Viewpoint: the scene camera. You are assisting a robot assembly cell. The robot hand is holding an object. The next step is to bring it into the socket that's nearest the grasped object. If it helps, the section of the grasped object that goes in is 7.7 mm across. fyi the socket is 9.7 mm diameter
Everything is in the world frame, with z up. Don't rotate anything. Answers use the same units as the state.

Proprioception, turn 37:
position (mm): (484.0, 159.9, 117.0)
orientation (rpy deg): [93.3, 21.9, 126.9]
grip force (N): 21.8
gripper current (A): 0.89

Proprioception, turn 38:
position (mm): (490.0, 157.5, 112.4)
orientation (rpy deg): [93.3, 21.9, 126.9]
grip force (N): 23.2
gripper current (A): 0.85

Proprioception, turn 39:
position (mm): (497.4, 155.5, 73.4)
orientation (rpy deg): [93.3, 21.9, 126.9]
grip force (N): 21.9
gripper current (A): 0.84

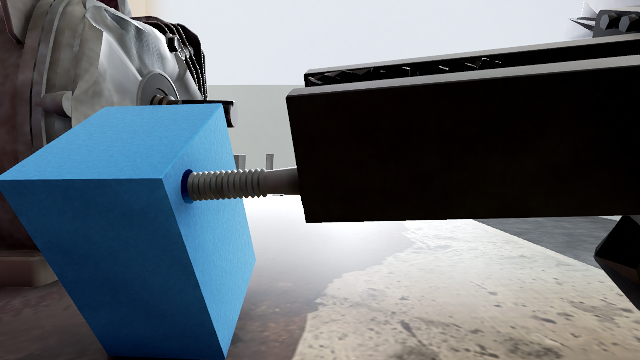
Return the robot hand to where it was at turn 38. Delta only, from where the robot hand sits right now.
(-7.4, 2.0, 39.0)
